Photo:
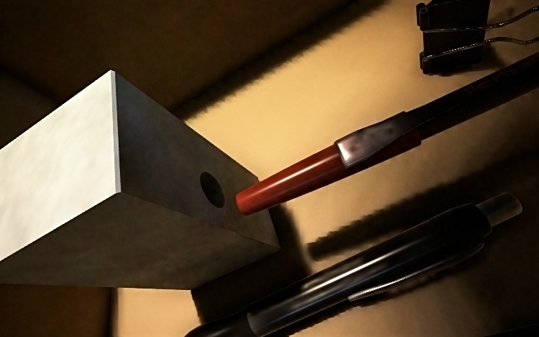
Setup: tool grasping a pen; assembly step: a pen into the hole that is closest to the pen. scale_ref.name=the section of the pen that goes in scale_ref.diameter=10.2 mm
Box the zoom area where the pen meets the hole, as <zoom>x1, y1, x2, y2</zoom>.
<zoom>180, 110, 380, 310</zoom>
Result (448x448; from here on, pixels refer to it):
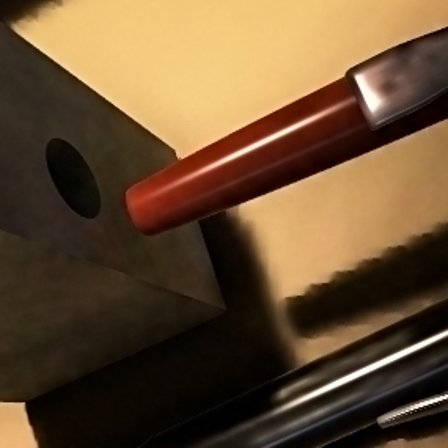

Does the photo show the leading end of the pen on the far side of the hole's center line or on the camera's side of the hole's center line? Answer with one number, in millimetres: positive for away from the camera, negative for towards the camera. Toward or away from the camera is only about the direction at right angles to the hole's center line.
0.3
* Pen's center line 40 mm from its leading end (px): [402, 93]
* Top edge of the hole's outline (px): [53, 138]

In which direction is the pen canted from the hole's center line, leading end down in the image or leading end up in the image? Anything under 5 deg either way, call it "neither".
neither

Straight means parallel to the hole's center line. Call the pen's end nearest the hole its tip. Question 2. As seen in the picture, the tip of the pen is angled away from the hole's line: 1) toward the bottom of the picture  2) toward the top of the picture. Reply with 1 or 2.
2
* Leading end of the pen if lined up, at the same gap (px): [108, 159]

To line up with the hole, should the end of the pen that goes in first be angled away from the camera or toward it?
away
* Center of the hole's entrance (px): [74, 177]
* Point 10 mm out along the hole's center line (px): [132, 147]
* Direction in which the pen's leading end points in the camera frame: [-0.88, 0.42, 0.21]
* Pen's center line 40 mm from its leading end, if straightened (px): [398, 82]
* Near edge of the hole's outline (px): [54, 185]
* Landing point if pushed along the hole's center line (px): [102, 231]
